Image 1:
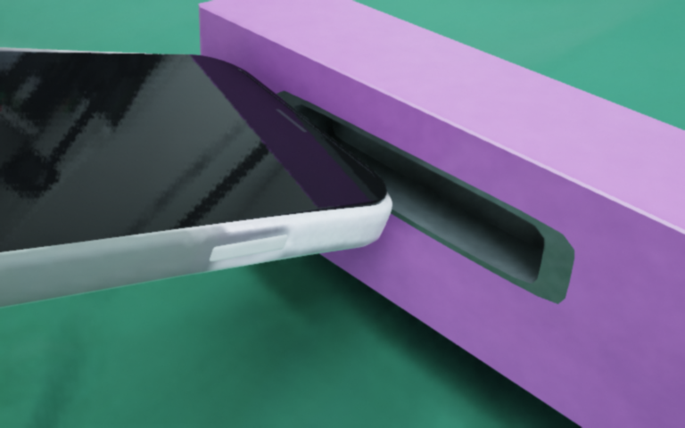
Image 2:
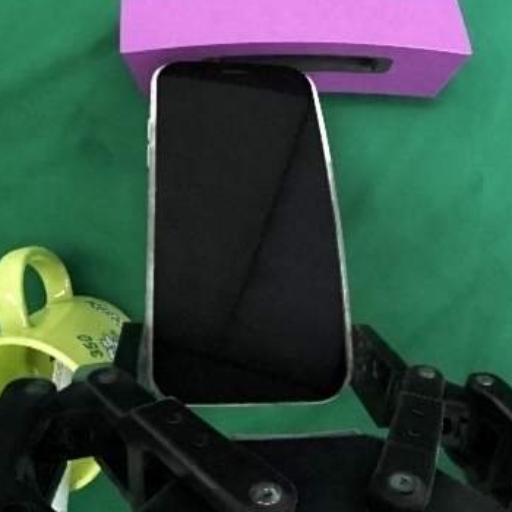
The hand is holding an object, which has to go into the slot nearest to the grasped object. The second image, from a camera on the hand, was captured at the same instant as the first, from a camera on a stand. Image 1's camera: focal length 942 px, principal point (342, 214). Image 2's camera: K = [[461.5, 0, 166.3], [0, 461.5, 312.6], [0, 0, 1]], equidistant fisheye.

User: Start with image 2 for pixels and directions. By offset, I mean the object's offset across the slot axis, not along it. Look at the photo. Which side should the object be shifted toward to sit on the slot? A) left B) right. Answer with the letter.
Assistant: B
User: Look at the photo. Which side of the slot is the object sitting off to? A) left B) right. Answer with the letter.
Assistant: A
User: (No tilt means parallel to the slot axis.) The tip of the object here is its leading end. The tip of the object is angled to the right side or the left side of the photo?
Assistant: It is angled to the left side.
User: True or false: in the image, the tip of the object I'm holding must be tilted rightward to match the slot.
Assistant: True
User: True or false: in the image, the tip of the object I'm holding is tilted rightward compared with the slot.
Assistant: False
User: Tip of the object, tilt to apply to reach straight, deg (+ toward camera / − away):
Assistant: 15°
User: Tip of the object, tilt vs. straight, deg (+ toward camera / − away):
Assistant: -15°
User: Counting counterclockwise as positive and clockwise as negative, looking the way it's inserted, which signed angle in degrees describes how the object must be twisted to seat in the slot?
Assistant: 9°
